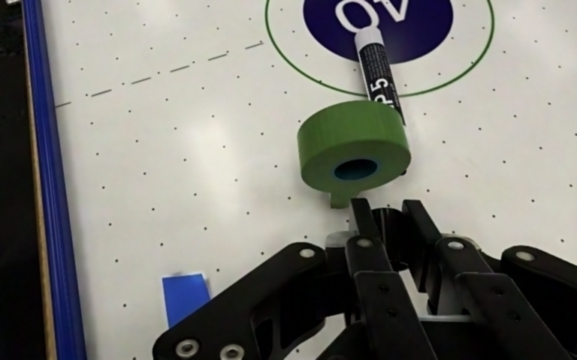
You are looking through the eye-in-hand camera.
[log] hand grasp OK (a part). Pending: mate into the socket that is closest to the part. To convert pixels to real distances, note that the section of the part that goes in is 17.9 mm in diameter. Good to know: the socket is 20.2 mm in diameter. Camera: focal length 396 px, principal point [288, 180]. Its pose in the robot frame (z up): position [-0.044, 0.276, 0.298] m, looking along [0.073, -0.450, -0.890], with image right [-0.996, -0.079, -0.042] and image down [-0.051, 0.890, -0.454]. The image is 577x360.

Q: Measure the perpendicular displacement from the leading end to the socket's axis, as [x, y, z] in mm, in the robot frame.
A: [7.4, 1.2, -3.9]

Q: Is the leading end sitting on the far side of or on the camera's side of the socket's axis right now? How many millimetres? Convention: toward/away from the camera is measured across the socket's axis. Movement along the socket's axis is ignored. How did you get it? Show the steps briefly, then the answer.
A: Leading end at [383, 214], socket at [355, 170]
Gap along the axis ≈ 24.8 mm
Pushed straight in, it lands at [372, 164]
Its miss has a component of 2.2 px towards the camera
Scale that way ≈ 0.99 px/mm
Offset = 2.2 / 0.99 = 2.2 mm
Answer: camera's side, 2.2 mm

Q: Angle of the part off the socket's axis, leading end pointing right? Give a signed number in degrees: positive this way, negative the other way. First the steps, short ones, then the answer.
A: Leading end at [383, 214]
10 mm back along its center line: [384, 236]
If it were straight, that would be at [387, 236]
The difference has a component of 3.0 px left
At about 2.45 px/mm, that's 3.0 / 2.45 = 1.2 mm
Its back end leans asin(1.2 / 10) = 7° that way, so its leading end points right
Answer: 7

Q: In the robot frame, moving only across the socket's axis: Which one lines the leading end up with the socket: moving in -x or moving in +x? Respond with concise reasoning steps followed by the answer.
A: Move right ≈ -8.2 mm, along [-0.96, -0.16, 0.21]
Move away from the camera ≈ 2.2 mm, along [-0.21, -0.03, -0.98]
x: -8.2 × -0.96 + 2.2 × -0.21 = 7.4 mm
Answer: +x

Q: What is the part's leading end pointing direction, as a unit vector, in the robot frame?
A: [0.04, -1.00, 0.01]
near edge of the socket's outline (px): [353, 159]
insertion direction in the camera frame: [-0.08, -0.89, 0.46]
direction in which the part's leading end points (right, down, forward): [0.04, -0.89, 0.45]
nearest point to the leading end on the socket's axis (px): [364, 219]
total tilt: 7°
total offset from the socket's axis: 8.5 mm
